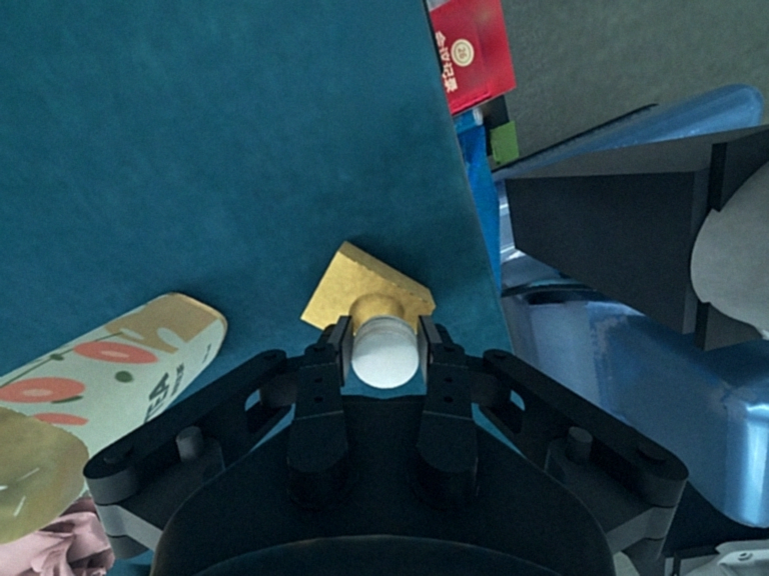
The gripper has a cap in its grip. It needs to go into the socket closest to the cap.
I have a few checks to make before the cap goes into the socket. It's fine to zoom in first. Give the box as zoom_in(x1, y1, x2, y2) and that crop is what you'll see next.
zoom_in(320, 250, 440, 370)
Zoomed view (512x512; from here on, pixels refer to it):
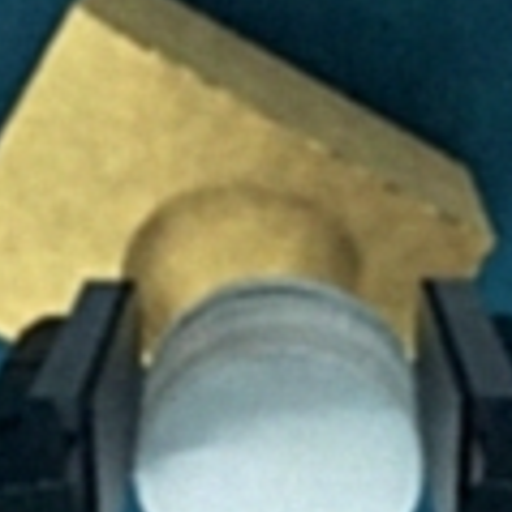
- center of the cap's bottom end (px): [279, 396]
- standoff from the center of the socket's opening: 35.3 mm
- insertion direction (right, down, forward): [0.01, -0.36, 0.93]
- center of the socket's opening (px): [241, 290]
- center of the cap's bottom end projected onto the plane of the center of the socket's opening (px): [280, 282]

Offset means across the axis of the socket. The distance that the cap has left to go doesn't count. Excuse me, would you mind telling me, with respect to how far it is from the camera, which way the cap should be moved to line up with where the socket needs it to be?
Farther from the camera

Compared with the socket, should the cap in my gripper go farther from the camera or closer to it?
It should go farther from the camera.

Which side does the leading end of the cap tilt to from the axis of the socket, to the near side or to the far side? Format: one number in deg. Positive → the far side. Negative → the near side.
0

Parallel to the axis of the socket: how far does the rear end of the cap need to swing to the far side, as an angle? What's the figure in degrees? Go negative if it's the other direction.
0
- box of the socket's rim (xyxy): [119, 177, 364, 394]
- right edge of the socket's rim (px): [365, 295]
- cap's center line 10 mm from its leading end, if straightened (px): [278, 438]
